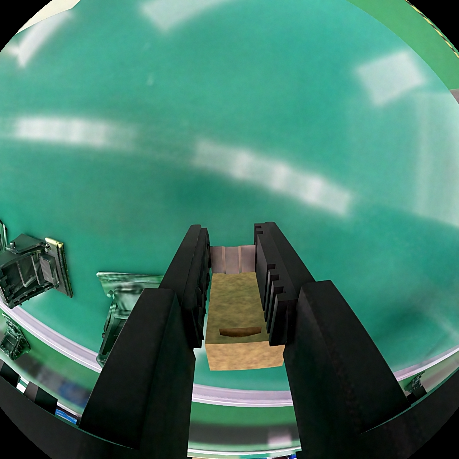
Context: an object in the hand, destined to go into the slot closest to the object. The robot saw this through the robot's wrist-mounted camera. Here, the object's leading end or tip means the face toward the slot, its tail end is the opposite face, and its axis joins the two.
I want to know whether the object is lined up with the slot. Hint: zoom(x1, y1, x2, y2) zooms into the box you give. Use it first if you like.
zoom(140, 230, 300, 390)
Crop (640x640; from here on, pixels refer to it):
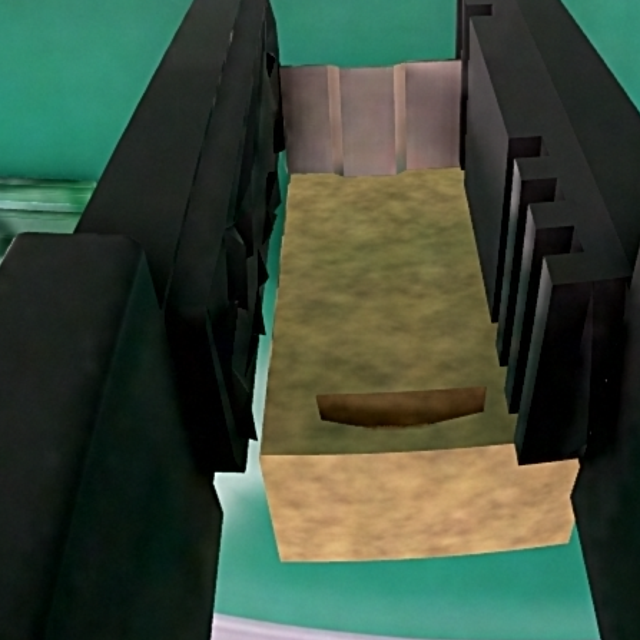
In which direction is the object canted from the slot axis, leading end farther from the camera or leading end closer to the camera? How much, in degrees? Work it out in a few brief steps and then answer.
If it were straight, the object would be seen about 58° from end-on
It's seen about 63° from end-on
Its tail end leans 63 - 58 = 5° farther from the camera, so its leading end points closer to the camera
So: Closer, 5 deg
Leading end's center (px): (378, 168)
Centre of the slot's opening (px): (402, 409)
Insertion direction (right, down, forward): [0.04, 0.94, 0.34]
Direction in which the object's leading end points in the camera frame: [0.04, 0.97, 0.25]
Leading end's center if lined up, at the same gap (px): (399, 166)
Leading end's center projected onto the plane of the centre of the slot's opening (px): (385, 410)
